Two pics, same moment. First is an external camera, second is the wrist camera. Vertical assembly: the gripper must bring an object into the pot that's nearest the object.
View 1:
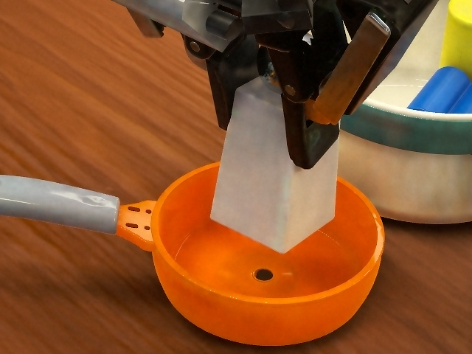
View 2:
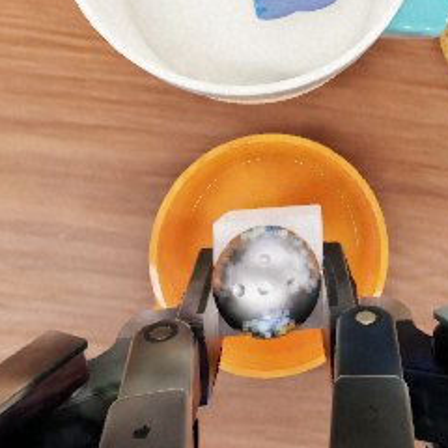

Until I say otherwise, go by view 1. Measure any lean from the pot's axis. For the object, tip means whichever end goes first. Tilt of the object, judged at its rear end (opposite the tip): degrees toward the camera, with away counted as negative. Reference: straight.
-5°
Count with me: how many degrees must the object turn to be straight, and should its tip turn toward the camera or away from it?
5 degrees, away from the camera.
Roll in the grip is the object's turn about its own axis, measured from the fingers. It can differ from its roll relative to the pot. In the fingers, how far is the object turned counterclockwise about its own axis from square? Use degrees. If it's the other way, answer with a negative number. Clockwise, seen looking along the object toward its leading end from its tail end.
1
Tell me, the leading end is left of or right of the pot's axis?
Right
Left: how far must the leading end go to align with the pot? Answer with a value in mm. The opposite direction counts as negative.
1.5
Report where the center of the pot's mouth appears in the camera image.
(267, 226)
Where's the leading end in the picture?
(272, 219)
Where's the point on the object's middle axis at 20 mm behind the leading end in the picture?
(278, 174)
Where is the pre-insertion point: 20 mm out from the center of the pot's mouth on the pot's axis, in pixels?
(271, 184)
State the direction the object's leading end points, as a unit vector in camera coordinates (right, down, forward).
[-0.10, 0.85, 0.52]
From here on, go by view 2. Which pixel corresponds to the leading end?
(276, 255)
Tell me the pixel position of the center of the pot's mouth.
(271, 252)
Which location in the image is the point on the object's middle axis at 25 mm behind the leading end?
(274, 262)
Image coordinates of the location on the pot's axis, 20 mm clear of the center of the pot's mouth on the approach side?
(269, 263)
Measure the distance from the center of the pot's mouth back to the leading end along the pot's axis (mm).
4.7
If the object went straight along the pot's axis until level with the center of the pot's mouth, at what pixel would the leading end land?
(276, 253)
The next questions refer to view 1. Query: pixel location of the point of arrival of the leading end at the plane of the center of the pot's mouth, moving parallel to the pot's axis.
(271, 229)
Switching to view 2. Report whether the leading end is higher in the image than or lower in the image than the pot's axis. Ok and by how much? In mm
0.3 mm lower
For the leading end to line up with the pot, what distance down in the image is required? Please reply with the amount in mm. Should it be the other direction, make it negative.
-0.3
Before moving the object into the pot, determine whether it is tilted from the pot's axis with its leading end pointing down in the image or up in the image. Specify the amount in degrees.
5° down
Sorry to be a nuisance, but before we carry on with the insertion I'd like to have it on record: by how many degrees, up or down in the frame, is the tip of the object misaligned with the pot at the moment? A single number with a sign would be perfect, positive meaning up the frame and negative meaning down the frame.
-5°
